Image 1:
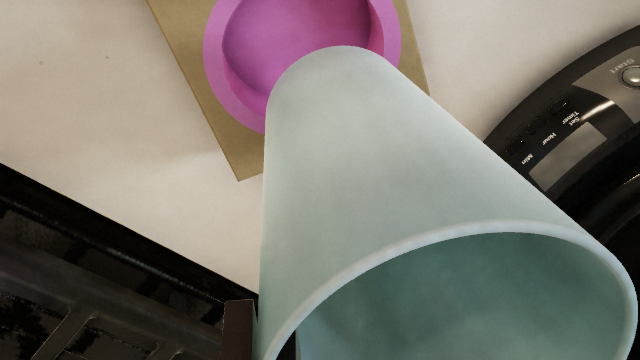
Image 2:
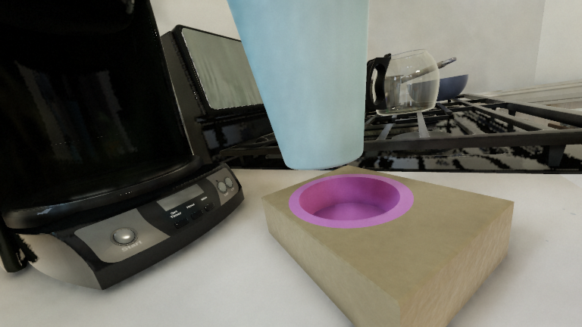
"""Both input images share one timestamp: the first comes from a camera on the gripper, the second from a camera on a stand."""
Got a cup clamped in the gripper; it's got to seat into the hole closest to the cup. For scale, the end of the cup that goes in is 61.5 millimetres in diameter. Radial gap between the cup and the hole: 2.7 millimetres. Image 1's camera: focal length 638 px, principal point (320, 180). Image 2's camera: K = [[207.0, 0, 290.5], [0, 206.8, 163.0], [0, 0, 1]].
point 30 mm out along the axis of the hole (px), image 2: (341, 152)
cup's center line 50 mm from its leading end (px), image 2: (311, 86)
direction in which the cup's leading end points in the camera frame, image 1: [-0.18, -0.56, 0.81]
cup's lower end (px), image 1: (335, 110)
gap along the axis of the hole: 25.3 mm

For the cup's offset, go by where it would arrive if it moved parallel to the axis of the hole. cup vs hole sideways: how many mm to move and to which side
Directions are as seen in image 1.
4.2 mm, left

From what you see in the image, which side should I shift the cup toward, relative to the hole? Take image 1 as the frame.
The left
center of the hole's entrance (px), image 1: (304, 53)
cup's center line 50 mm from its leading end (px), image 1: (367, 182)
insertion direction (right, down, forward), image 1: [-0.16, -0.56, 0.82]

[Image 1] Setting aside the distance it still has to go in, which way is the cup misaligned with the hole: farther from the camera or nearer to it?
Farther

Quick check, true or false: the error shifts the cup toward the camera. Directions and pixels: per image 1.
False

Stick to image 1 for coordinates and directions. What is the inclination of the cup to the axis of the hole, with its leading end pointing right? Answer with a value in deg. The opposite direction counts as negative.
-1
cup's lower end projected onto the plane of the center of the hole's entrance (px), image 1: (325, 82)

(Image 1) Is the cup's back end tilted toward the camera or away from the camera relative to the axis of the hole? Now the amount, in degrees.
away, 1°
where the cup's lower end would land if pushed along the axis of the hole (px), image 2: (327, 190)
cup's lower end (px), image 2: (323, 158)
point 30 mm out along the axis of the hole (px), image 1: (315, 85)
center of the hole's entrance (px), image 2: (346, 194)
